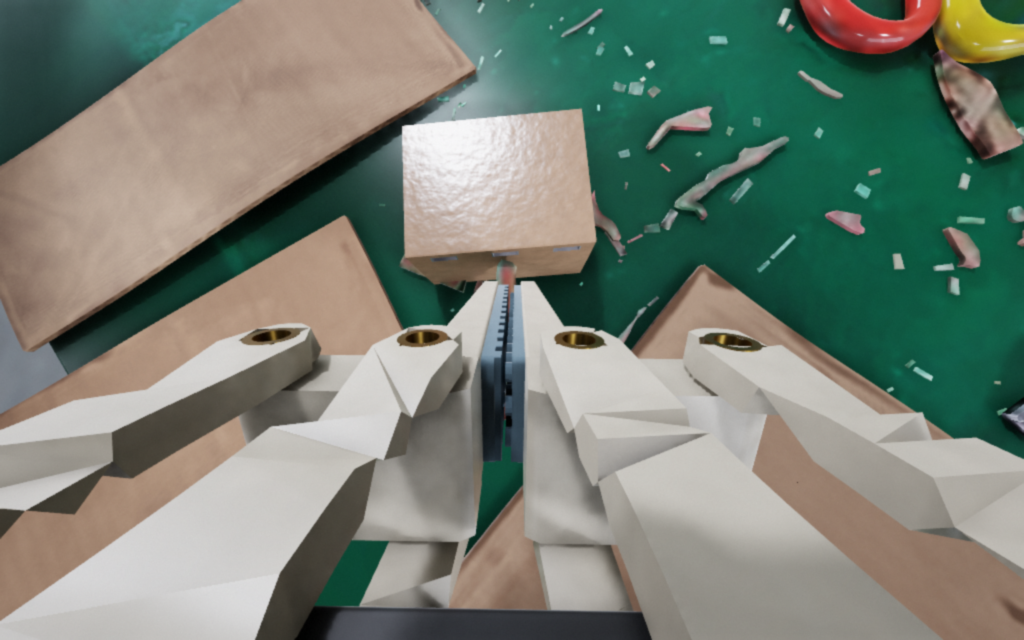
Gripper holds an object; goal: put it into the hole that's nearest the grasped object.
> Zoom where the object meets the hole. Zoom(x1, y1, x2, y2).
zoom(450, 220, 550, 320)
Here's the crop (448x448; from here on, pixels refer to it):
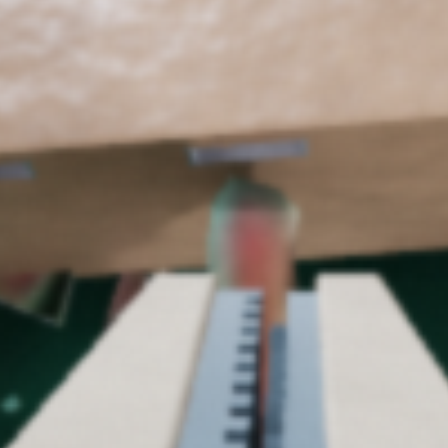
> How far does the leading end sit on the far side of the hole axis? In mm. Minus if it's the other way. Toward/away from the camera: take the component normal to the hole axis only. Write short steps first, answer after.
Leading end at (248, 180), hole at (247, 152)
Gap along the axis ≈ 1.5 mm
Pushed straight in, it lands at (247, 162)
Its miss has a component of 9.6 px farther from the camera
Scale that way ≈ 4.63 px/mm
Offset = 9.6 / 4.63 = 2.1 mm
=> +2.1
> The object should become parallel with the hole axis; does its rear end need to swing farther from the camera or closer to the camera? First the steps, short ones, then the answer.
If it were straight, the object would be seen about 71° from end-on
It's seen about 66° from end-on
Its rear end leans 71 - 66 = 5° closer to the camera, so its leading end points farther from the camera
=> farther
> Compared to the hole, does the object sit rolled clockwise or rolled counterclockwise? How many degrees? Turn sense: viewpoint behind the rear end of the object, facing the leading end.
clockwise, 4°
